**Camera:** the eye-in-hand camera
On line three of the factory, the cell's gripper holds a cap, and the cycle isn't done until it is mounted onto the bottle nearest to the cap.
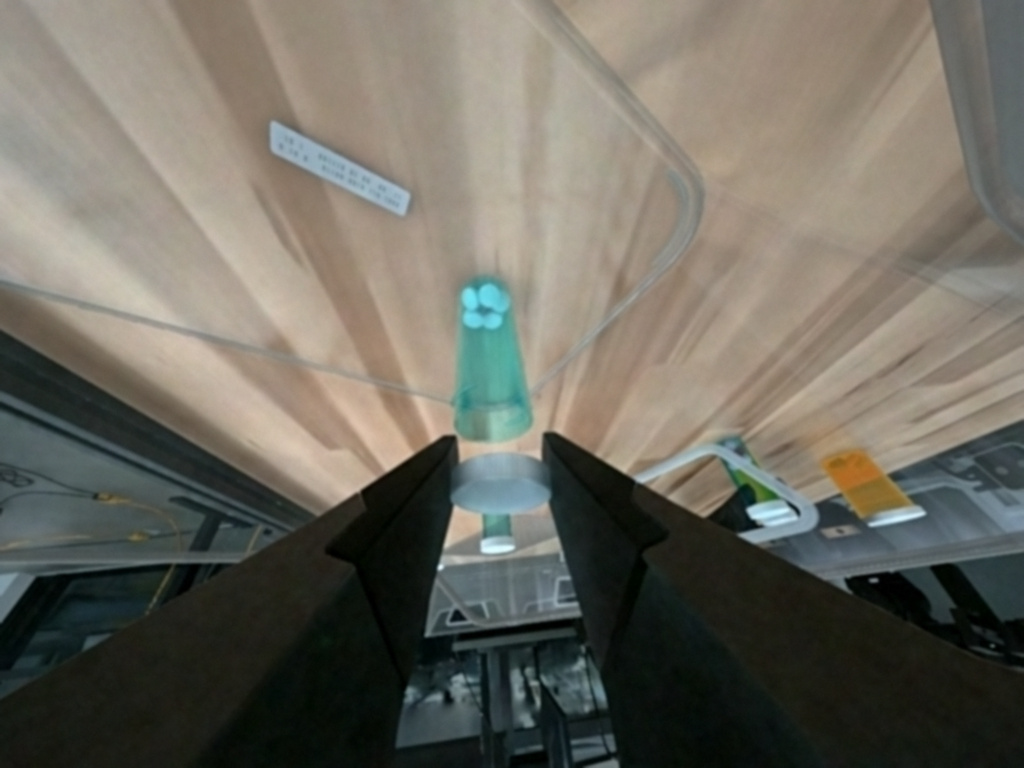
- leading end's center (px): (500, 474)
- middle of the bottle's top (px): (494, 424)
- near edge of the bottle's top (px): (492, 401)
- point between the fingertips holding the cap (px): (500, 440)

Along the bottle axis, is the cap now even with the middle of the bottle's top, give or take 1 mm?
no
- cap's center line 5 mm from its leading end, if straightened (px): (502, 493)
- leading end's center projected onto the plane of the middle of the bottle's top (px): (497, 433)

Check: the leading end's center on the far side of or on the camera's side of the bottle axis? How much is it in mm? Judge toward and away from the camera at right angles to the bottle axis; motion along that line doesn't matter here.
far side, 4.9 mm

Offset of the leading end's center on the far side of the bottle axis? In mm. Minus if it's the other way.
4.9

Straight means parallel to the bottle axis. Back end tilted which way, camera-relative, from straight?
Toward the camera.

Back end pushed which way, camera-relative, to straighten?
Away from the camera.
